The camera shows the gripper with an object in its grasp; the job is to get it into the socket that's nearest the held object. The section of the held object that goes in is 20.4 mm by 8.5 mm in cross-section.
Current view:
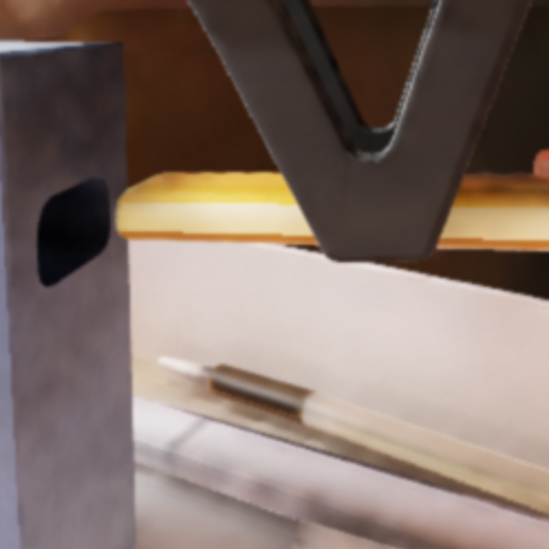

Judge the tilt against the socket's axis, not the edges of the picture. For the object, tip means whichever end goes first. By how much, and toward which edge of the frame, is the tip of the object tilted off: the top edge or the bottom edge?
3° toward the bottom edge

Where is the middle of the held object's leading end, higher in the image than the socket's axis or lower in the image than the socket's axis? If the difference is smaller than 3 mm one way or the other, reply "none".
Higher

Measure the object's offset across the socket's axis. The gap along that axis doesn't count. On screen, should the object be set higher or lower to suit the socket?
lower

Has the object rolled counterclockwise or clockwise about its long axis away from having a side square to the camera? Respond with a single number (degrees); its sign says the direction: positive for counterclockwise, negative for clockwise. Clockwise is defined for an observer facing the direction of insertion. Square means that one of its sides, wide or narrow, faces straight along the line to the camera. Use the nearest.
11

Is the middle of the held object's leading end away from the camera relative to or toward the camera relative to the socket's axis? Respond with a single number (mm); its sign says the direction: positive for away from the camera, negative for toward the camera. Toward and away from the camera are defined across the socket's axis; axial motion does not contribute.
2.4

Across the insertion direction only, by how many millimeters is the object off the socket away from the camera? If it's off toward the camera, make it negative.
+2.4 mm

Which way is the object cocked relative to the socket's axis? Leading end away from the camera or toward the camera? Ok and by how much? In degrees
3° toward

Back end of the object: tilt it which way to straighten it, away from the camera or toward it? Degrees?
Toward the camera, 3°

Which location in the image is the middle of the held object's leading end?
(131, 205)

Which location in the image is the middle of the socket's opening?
(76, 227)

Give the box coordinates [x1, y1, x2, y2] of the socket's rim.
[37, 176, 110, 285]

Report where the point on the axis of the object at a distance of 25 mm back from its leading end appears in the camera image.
(286, 206)

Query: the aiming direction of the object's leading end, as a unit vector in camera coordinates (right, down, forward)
[-0.97, 0.01, 0.22]

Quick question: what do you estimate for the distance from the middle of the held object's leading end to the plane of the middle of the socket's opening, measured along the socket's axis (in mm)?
8.2

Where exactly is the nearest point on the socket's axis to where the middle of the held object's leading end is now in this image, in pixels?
(124, 231)

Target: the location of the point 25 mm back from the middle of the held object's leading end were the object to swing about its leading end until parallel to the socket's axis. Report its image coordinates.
(284, 215)

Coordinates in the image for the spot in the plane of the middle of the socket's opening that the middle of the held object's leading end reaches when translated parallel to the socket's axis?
(85, 202)
